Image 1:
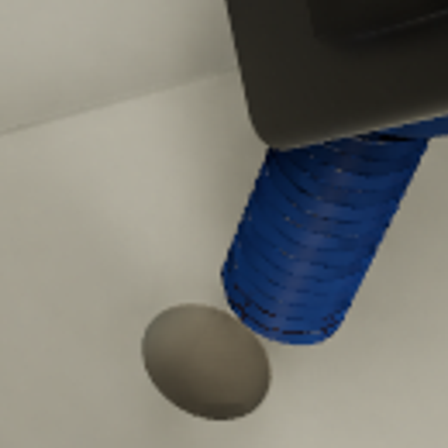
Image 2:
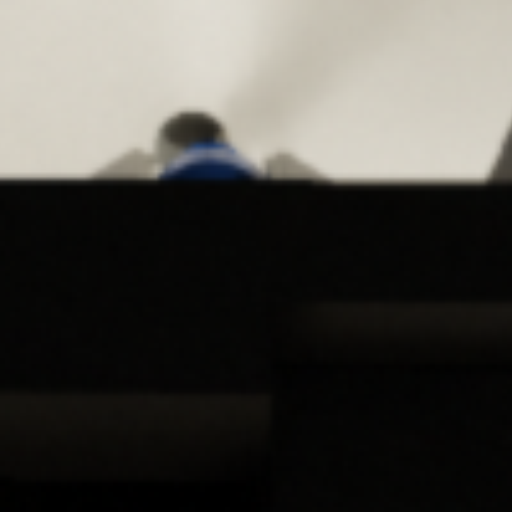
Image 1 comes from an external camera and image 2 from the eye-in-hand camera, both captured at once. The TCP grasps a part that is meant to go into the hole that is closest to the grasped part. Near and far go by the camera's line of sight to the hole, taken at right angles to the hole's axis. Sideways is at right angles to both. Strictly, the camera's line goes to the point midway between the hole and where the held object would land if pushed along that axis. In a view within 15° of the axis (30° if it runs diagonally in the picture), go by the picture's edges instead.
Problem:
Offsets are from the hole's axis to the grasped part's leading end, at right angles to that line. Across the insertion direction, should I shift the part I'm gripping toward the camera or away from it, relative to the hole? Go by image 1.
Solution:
I should shift it toward the camera.

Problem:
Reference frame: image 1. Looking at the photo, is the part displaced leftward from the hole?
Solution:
No

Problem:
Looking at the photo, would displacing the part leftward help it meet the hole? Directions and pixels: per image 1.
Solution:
Yes

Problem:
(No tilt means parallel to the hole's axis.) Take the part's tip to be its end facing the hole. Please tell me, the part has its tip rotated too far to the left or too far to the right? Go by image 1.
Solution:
Too far to the right.

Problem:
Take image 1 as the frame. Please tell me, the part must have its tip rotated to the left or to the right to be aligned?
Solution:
To the left.

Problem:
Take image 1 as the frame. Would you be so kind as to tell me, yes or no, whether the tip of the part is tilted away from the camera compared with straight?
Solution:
No
